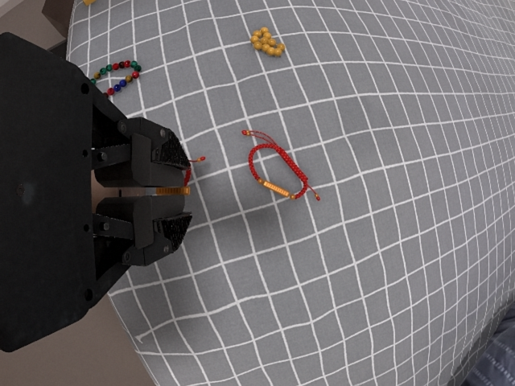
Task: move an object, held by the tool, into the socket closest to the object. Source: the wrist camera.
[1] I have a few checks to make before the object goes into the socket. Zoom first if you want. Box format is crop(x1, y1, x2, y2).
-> crop(90, 150, 190, 250)
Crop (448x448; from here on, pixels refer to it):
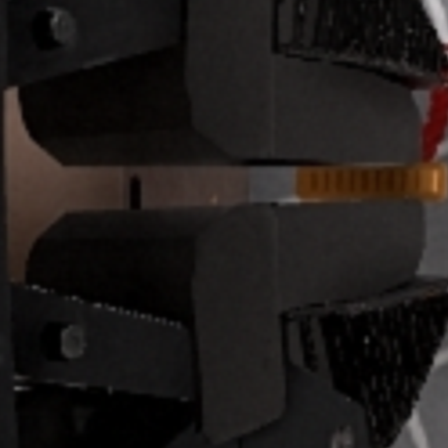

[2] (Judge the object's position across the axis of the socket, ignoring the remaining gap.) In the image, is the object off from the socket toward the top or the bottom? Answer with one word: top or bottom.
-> top

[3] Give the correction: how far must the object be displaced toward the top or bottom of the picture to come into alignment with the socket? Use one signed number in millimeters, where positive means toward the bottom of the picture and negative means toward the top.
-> +2.7 mm

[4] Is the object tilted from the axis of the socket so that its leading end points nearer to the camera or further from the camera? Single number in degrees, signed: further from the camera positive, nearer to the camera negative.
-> +11.3

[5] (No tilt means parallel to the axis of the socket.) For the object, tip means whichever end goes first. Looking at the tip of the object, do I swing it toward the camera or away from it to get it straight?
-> Toward

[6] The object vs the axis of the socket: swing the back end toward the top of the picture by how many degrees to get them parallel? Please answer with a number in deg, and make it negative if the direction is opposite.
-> 0.0
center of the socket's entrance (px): (135, 196)
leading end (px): (297, 182)
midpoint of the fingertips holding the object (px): (399, 181)
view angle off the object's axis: 62.7 degrees
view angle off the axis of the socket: 65.7 degrees
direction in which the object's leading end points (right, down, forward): [-1.00, 0.00, 0.07]
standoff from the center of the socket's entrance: 34.0 mm
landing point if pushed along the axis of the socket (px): (135, 182)
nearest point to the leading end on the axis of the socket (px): (297, 196)
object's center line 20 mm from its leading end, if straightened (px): (399, 181)
